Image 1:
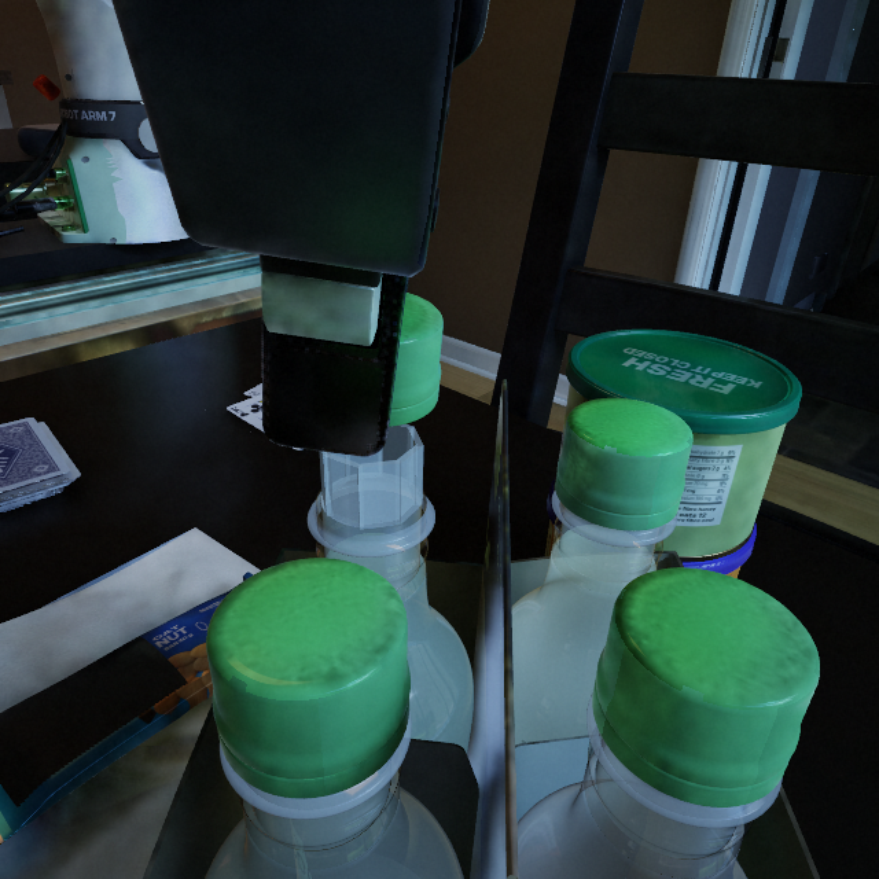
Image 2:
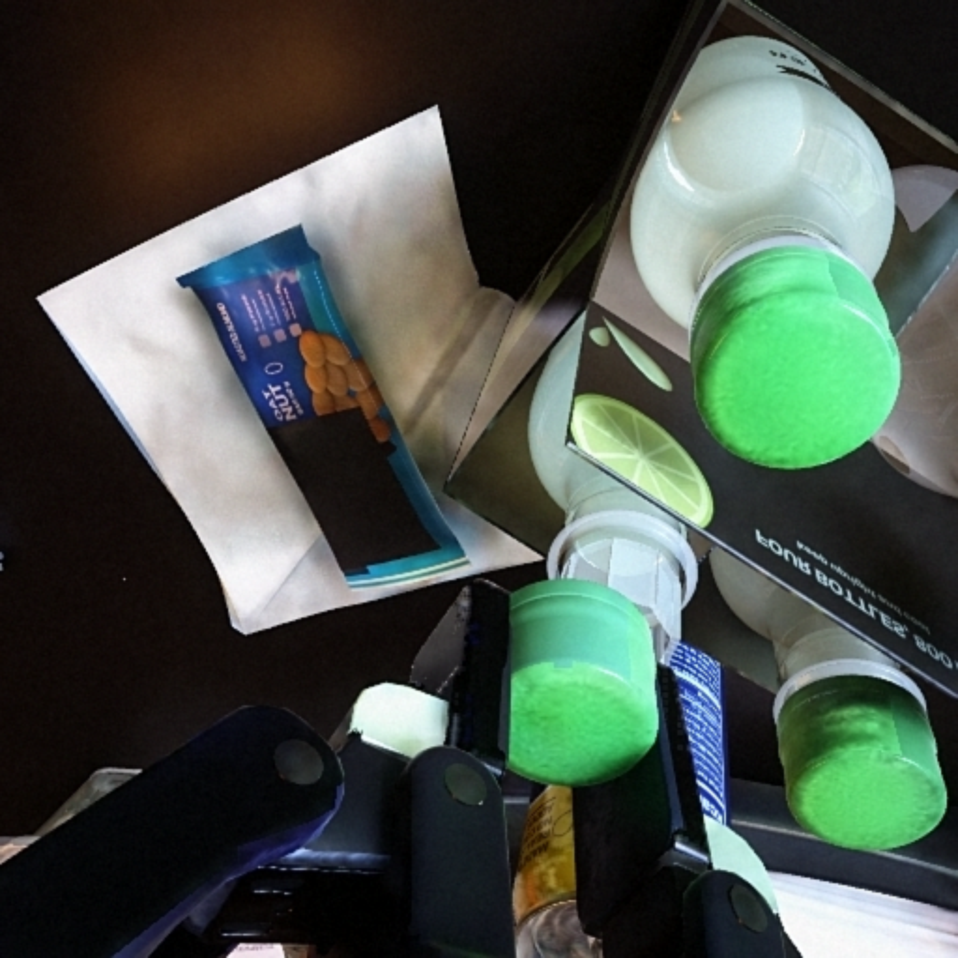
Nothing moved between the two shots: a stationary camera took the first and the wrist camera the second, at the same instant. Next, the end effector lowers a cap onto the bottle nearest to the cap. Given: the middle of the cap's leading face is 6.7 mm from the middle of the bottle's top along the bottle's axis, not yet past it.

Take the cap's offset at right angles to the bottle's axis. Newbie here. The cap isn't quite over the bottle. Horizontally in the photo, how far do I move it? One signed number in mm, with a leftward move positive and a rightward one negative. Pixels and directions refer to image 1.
+0.9 mm

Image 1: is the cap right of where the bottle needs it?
yes

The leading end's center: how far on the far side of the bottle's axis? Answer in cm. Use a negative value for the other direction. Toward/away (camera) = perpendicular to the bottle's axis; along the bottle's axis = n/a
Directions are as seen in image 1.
0.79

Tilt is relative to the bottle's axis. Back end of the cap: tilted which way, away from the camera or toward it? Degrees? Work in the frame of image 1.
Toward the camera, 6°

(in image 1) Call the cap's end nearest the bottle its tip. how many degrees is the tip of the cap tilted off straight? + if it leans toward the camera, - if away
-6°

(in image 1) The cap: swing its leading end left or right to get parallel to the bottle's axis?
right

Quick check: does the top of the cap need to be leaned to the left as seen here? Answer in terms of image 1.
Yes.
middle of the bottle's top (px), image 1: (370, 440)
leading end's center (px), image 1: (374, 392)
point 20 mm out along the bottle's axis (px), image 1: (368, 343)
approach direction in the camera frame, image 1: [-0.03, 0.88, 0.48]
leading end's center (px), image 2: (567, 643)
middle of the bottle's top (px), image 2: (613, 639)
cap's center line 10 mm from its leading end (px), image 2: (567, 691)
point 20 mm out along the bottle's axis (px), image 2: (604, 733)
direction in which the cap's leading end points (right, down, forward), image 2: [0.08, -0.53, 0.84]
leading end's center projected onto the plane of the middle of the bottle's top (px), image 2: (571, 615)
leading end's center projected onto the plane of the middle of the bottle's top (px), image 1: (374, 421)
